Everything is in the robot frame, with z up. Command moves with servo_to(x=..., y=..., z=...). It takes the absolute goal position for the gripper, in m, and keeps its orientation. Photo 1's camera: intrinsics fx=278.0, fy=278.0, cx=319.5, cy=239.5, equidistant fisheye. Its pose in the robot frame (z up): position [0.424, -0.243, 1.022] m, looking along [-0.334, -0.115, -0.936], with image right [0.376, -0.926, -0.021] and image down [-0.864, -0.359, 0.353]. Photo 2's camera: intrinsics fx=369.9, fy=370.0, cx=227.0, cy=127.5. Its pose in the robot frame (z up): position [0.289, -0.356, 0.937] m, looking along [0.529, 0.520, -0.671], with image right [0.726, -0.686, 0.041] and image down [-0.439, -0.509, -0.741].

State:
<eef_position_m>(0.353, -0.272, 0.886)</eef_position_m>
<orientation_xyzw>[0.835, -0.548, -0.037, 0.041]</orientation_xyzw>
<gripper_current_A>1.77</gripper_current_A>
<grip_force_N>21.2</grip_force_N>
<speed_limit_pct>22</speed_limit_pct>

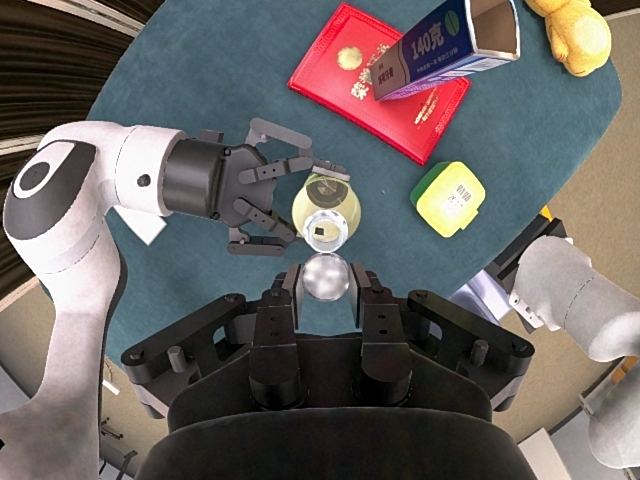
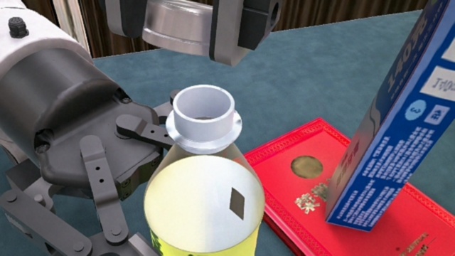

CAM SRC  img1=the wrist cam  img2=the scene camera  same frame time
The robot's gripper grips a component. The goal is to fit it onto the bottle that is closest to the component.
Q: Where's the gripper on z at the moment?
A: 0.886 m
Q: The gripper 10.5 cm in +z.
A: servo_to(x=0.353, y=-0.272, z=0.991)
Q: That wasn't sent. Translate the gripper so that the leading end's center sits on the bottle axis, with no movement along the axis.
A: servo_to(x=0.365, y=-0.267, z=0.886)
